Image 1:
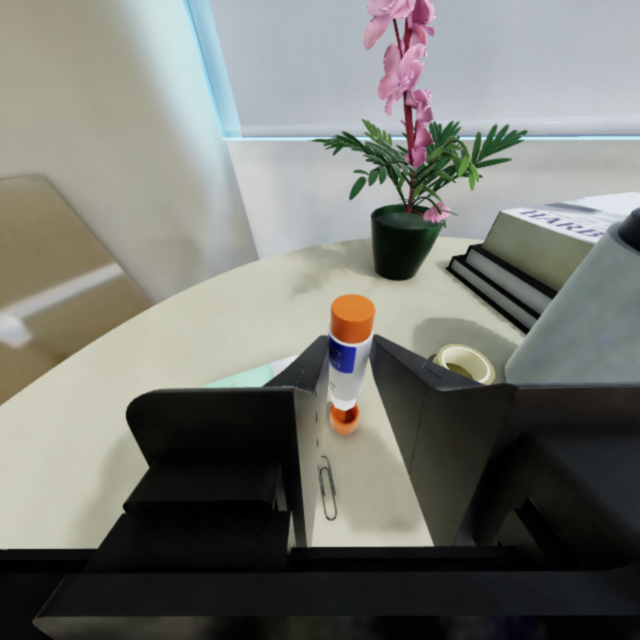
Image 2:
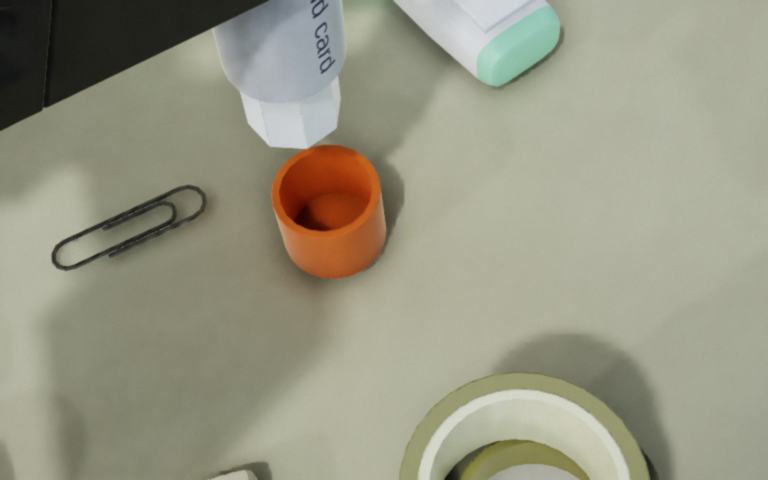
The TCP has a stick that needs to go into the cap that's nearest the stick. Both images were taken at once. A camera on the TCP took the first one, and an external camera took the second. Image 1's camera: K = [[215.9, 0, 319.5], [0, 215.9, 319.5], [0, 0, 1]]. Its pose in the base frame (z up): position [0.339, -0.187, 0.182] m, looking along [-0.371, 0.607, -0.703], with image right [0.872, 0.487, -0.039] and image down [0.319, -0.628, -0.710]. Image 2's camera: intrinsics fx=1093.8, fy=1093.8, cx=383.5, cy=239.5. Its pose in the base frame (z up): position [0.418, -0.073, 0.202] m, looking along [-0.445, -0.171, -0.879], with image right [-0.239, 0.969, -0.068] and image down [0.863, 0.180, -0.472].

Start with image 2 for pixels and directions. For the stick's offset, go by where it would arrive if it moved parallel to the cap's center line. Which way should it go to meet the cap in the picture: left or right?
Right

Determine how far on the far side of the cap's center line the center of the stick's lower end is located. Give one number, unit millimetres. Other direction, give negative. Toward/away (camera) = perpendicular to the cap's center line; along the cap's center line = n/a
2

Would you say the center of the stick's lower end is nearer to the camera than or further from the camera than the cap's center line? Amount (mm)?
further, 2 mm

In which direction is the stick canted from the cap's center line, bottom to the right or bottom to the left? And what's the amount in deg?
left, 2°

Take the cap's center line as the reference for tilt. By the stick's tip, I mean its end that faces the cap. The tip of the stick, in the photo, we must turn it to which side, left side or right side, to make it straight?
right
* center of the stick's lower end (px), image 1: (343, 398)
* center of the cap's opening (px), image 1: (344, 411)
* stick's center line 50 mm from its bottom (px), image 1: (348, 349)
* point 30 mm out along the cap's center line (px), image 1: (346, 391)
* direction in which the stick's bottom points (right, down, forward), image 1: [0.02, 0.73, 0.68]
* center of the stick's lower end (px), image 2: (294, 110)
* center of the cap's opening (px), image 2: (325, 190)
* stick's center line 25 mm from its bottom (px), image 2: (277, 18)
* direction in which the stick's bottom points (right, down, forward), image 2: [0.03, 0.47, 0.88]
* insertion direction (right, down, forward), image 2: [0.07, 0.47, 0.88]
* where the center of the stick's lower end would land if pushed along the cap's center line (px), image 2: (312, 184)
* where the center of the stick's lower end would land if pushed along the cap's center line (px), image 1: (342, 413)

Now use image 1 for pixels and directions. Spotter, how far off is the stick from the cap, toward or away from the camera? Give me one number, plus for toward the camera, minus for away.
+2 mm

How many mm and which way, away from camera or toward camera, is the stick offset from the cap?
2 mm toward the camera.

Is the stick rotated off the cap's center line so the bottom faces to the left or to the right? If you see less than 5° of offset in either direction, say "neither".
neither
